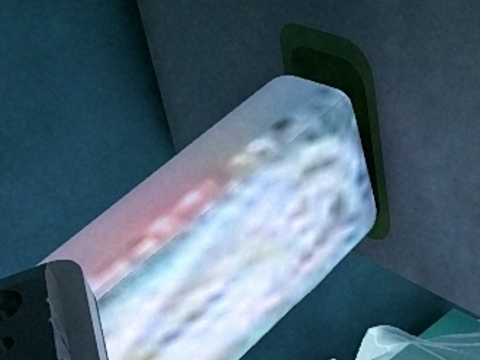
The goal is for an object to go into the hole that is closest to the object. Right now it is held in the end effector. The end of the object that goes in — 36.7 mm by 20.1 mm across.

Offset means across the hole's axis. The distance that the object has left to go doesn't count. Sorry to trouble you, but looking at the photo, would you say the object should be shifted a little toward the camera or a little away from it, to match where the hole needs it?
away
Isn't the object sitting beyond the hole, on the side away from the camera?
No
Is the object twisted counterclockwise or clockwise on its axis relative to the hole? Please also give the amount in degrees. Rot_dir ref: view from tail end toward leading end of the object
Clockwise, 1°
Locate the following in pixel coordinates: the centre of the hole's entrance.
(335, 136)
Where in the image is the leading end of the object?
(337, 144)
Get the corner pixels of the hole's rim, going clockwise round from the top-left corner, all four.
(287, 40), (363, 64), (382, 227), (312, 194)
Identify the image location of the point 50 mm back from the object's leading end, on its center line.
(157, 303)
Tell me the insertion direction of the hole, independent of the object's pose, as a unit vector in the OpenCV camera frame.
[0.77, -0.50, 0.40]
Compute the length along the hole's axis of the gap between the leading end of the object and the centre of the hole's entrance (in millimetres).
4.5 mm
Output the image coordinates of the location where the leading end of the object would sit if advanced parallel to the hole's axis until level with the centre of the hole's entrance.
(353, 134)
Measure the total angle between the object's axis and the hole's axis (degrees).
8°
